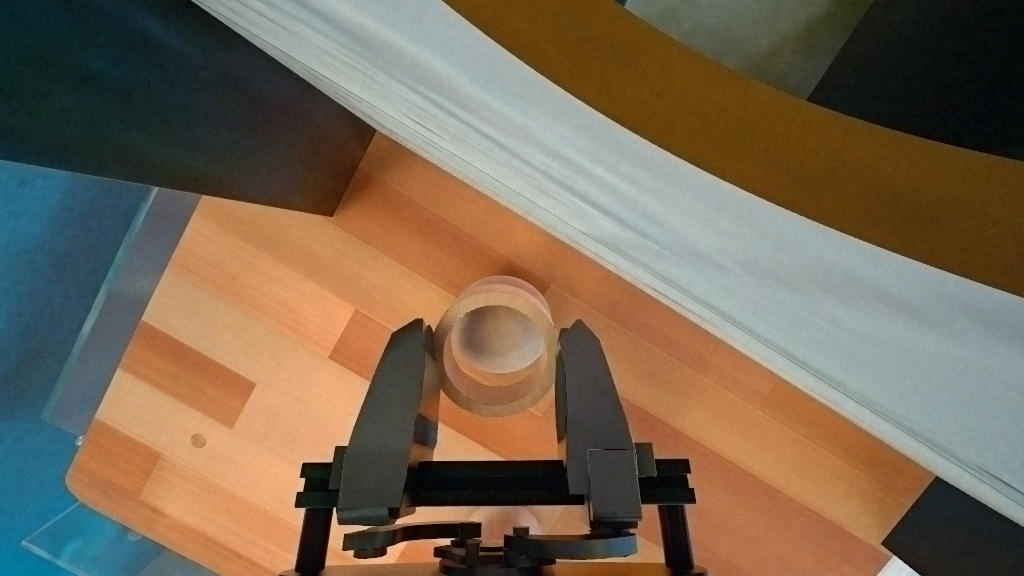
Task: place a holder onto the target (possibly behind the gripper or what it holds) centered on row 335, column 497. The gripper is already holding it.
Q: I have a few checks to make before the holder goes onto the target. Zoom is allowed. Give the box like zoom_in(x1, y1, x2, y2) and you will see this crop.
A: zoom_in(410, 250, 570, 410)
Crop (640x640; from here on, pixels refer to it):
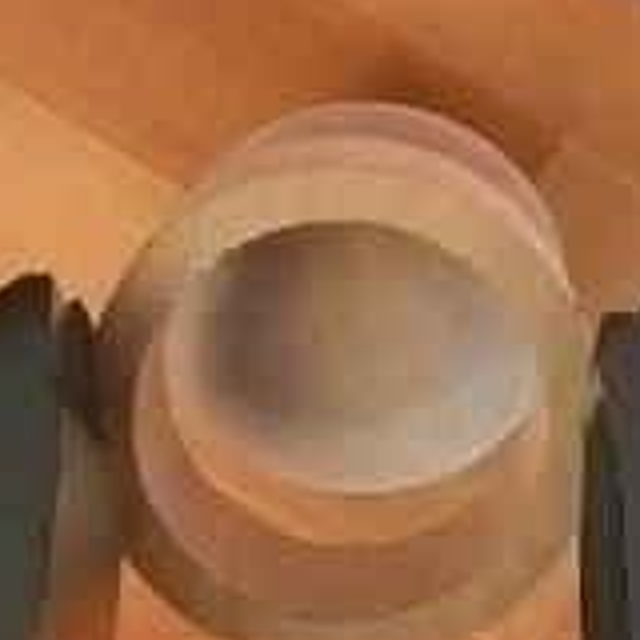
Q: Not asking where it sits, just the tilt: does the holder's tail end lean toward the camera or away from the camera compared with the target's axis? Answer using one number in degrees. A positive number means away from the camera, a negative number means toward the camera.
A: 0
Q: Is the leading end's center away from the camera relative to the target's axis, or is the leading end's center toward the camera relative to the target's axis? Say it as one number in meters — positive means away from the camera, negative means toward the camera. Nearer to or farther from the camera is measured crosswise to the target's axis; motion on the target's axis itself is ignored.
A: 0.000
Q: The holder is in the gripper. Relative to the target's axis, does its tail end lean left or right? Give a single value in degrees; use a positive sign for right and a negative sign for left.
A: 0
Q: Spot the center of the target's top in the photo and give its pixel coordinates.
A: (350, 343)
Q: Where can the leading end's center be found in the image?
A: (349, 369)
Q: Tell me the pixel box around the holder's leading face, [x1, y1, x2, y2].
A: [114, 137, 583, 591]
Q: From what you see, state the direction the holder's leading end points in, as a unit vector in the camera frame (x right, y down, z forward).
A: [0.01, -0.15, 0.99]
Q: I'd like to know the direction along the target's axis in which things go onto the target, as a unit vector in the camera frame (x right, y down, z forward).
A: [0.01, -0.15, 0.99]
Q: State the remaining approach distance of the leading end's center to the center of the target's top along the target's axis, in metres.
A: 0.009 m
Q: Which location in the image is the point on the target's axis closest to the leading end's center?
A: (346, 371)
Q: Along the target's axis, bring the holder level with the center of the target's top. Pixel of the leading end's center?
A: (354, 341)
